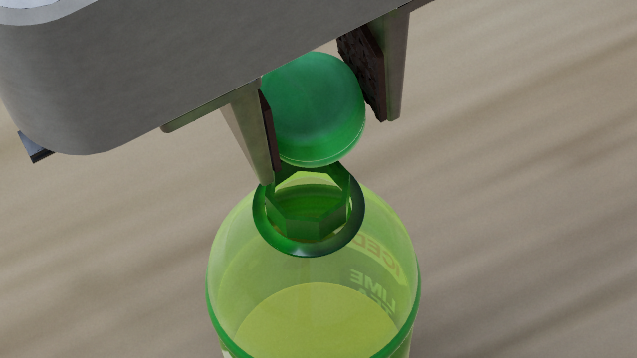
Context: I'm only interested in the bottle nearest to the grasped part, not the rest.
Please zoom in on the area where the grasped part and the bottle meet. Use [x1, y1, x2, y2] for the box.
[200, 0, 460, 260]
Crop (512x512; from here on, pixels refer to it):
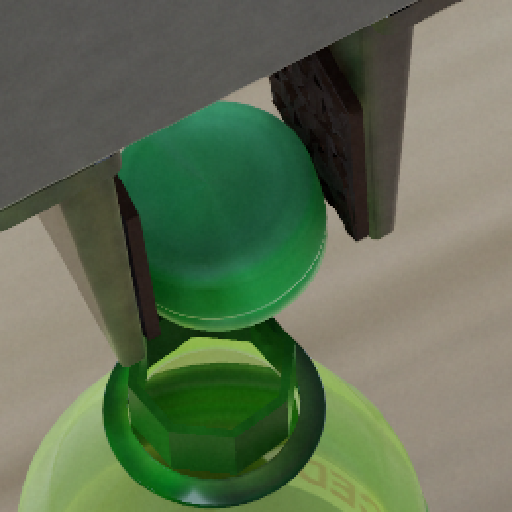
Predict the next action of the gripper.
Swing the grasped part's upper end 7 degrees right, pivoting on its bottom. Move the grasped part 2.7 mm left and 11.5 mm closer to the camera. Then push it straight on.
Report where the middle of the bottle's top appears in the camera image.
[211, 363]
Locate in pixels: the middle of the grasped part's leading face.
[224, 241]
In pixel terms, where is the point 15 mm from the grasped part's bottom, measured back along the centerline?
[208, 186]
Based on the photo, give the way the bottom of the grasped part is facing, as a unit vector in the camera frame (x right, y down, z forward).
[0.14, 0.48, 0.86]
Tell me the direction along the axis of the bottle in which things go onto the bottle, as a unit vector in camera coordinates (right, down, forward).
[0.02, 0.48, 0.88]
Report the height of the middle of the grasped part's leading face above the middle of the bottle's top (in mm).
14.6 mm
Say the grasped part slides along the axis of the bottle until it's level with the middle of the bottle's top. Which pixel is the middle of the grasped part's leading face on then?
[227, 291]
